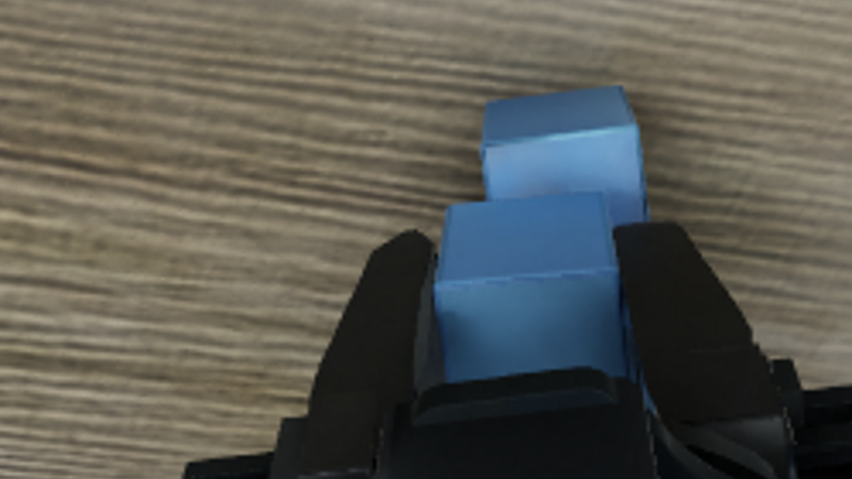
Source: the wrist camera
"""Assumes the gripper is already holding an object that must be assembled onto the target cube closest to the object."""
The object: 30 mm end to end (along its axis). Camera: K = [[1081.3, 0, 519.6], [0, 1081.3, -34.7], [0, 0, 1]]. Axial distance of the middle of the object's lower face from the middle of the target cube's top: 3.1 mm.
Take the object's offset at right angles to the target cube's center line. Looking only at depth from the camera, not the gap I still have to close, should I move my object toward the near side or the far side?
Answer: Toward the near side.

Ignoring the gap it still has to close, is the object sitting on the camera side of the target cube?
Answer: No

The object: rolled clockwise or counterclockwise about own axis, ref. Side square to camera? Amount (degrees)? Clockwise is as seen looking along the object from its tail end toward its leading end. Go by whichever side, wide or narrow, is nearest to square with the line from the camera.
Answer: 5 deg counterclockwise

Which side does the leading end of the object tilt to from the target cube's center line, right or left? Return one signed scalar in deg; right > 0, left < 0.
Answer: 0

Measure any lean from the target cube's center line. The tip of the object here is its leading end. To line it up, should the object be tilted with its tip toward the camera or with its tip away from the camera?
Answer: Tilt it 4° with its tip away from the camera.

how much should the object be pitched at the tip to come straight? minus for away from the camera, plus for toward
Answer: -4°

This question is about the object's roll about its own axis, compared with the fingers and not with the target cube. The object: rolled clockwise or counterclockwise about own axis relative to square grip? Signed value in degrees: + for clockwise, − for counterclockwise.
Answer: 1
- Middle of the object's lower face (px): (532, 266)
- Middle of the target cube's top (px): (568, 212)
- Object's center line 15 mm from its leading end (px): (533, 309)
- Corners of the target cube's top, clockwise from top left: (477, 143), (639, 123), (657, 279), (498, 298)
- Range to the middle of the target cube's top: 20.7 cm
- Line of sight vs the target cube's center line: 22 deg
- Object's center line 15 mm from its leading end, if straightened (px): (534, 303)
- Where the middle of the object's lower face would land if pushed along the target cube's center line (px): (532, 258)
